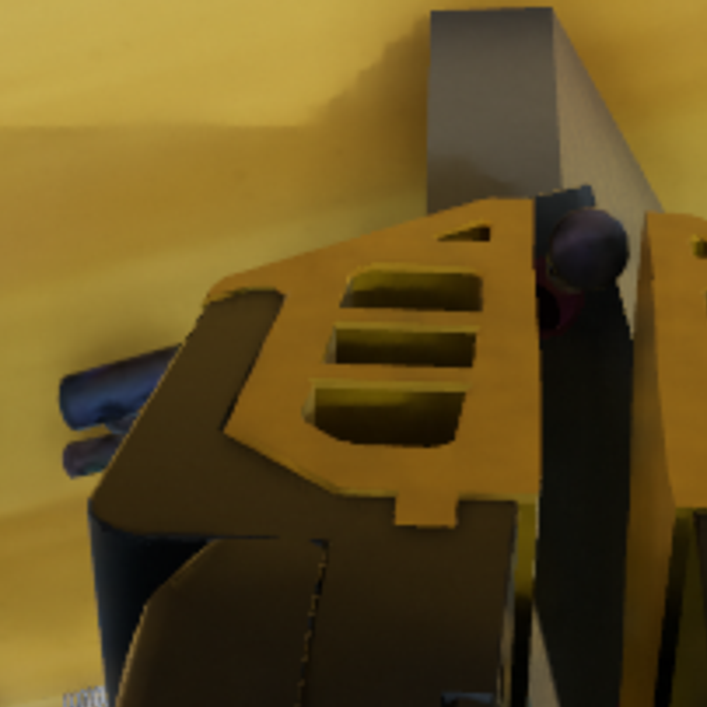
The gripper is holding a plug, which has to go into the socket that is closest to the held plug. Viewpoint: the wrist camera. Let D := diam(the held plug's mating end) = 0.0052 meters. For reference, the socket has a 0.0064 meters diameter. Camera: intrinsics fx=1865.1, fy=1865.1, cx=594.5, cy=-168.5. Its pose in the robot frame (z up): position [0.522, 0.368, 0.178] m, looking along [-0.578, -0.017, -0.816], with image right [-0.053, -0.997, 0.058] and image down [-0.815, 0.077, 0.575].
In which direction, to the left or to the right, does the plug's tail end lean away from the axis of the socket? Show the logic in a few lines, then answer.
Leading end at [571, 266]
10 mm back along its center line: [582, 256]
If it were straight, that would be at [588, 246]
The difference has a component of 6.4 px to the left
At about 10.61 px/mm, that's 6.4 / 10.61 = 0.6 mm
Its tail end leans asin(0.6 / 10) = 3° that way, so its leading end points to the right
Answer: left
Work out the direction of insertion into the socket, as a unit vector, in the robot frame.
[-0.84, 0.19, -0.52]
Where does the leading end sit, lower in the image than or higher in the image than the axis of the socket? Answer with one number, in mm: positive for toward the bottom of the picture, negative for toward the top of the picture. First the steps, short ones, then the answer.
Leading end at [571, 266], socket at [544, 297]
Gap along the axis ≈ 2.1 mm
Pushed straight in, it lands at [567, 270]
Its miss has a component of 27.5 px toward the top of the picture
Scale that way ≈ 10.29 px/mm
Offset = 27.5 / 10.29 = 2.7 mm
Answer: -2.7
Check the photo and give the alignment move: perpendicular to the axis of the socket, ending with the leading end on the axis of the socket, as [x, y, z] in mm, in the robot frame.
[-0.9, 2.5, 2.4]
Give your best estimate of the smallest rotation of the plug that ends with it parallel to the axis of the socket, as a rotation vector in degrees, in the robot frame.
[3, 5, -3]
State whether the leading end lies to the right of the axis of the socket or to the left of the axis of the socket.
right
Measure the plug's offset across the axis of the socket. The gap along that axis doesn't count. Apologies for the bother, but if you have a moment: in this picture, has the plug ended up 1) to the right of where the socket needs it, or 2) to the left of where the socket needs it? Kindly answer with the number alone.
1
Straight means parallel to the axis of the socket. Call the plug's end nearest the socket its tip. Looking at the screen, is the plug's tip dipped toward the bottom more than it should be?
No
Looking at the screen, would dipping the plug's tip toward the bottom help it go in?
Yes
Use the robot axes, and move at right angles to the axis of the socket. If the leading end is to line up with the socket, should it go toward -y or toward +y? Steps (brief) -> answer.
Move to the right ≈ -2.3 mm, along [-0.20, -0.98, -0.03]
Move toward the bottom of the picture ≈ 2.7 mm, along [-0.51, 0.08, 0.86]
y: -2.3 × -0.98 + 2.7 × 0.08 = 2.5 mm
Answer: +y
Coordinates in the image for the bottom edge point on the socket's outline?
[543, 330]
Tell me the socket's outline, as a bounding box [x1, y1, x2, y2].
[511, 264, 576, 330]
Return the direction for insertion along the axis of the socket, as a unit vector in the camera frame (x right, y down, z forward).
[-0.17, 0.40, 0.90]
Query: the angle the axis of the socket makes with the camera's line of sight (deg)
13
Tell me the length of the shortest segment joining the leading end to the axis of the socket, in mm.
3.5
